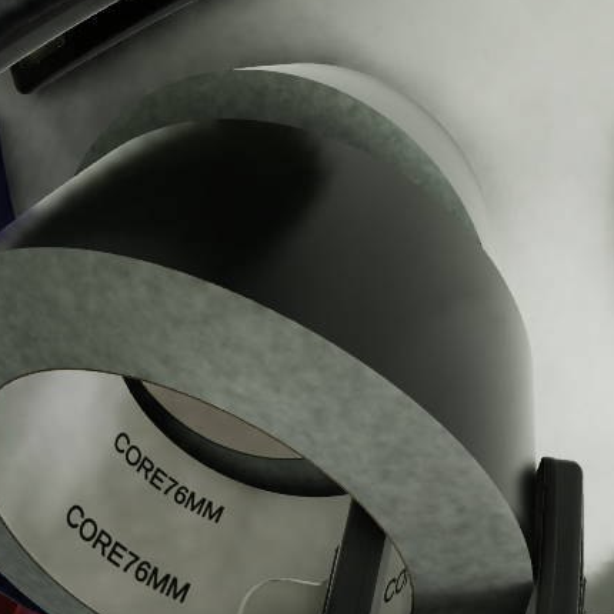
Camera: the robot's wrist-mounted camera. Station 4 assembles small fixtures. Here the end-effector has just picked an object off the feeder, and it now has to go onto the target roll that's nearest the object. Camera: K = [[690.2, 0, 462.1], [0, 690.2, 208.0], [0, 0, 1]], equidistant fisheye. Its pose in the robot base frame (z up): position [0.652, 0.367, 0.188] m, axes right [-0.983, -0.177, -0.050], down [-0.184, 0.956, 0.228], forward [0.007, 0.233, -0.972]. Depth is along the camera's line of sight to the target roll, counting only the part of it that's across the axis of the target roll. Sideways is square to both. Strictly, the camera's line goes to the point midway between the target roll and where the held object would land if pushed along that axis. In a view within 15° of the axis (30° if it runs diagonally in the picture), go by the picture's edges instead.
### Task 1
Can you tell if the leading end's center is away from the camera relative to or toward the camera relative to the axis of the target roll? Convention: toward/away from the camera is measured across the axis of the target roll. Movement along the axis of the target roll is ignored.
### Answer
Away

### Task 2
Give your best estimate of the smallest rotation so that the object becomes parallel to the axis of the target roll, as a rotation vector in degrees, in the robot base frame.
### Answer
[11, 0, 0]

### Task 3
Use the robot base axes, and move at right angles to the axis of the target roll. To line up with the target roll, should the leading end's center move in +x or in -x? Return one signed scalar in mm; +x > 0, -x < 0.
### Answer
7.4

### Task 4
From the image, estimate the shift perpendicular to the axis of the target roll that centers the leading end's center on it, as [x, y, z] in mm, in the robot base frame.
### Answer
[7.4, -8.1, 0.0]

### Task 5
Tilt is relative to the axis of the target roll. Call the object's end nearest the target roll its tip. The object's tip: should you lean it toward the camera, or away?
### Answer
away

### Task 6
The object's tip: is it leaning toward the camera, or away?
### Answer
toward

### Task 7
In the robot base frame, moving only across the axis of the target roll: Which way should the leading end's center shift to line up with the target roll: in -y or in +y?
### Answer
-y
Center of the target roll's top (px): (252, 314)
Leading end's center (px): (266, 374)
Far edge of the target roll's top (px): (149, 454)
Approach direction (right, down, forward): [0.05, -0.23, 0.97]
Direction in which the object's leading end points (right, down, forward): [0.08, -0.41, 0.91]
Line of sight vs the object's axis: 43°
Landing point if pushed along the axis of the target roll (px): (280, 353)
